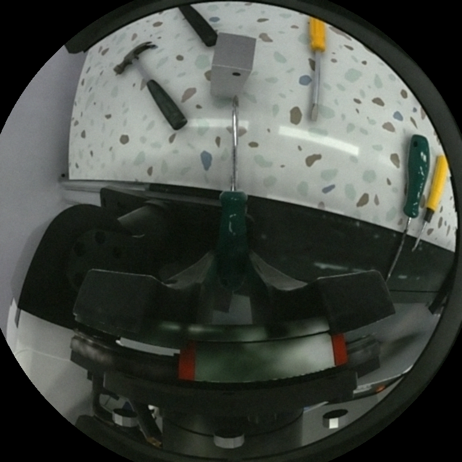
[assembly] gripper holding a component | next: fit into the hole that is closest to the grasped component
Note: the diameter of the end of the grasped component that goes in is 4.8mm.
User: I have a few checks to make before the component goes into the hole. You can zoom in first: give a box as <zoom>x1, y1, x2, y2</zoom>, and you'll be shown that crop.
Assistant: <zoom>190, 50, 290, 150</zoom>
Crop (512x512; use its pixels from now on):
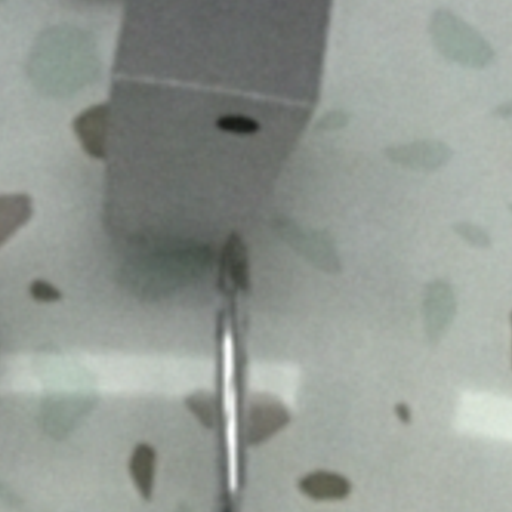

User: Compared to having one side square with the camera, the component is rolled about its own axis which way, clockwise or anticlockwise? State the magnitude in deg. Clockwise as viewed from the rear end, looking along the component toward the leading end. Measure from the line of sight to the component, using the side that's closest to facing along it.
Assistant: Unclear from this view: somewhere between 20° clockwise and 23° anticlockwise. A closer look or another angle would help.

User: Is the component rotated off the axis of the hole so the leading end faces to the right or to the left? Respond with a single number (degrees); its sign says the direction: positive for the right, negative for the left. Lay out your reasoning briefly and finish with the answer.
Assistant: Leading end at x=234, y=231
30 mm back along its center line: x=230, y=420
If it were straight, that would be at x=208, y=420
The difference has a component of 22.1 px to the right
At about 7.19 px/mm, that's 22.1 / 7.19 = 3.1 mm
Its rear end leans asin(3.1 / 30) = 6° that way, so its leading end points to the left
Answer: -6

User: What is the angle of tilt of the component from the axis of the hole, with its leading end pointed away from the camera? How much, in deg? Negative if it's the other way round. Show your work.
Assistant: If it were straight, the component would be seen about 68° from end-on
It's seen about 66° from end-on
Its rear end leans 68 - 66 = 2° nearer to the camera, so its leading end points further from the camera
Answer: 2

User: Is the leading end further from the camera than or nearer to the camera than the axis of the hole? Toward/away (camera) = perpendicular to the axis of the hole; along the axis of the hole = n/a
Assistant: further

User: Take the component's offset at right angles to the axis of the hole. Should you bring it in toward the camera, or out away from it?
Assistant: In toward the camera

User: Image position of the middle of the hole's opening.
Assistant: x=237, y=124

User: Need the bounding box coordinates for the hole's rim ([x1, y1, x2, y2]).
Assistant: [214, 114, 260, 134]

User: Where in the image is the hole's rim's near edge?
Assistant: x=238, y=114

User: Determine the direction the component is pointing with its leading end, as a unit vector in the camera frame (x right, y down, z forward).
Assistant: [0.02, -0.93, -0.37]

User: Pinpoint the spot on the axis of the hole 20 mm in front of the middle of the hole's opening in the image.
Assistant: x=220, y=239

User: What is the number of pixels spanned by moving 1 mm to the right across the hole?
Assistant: 7.1

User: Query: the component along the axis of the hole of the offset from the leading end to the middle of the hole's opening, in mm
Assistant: 16.9 mm

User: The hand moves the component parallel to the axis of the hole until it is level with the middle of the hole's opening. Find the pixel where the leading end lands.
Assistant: x=248, y=137

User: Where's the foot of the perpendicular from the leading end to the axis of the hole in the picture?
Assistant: x=223, y=220

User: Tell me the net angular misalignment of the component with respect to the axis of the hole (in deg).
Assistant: 6°
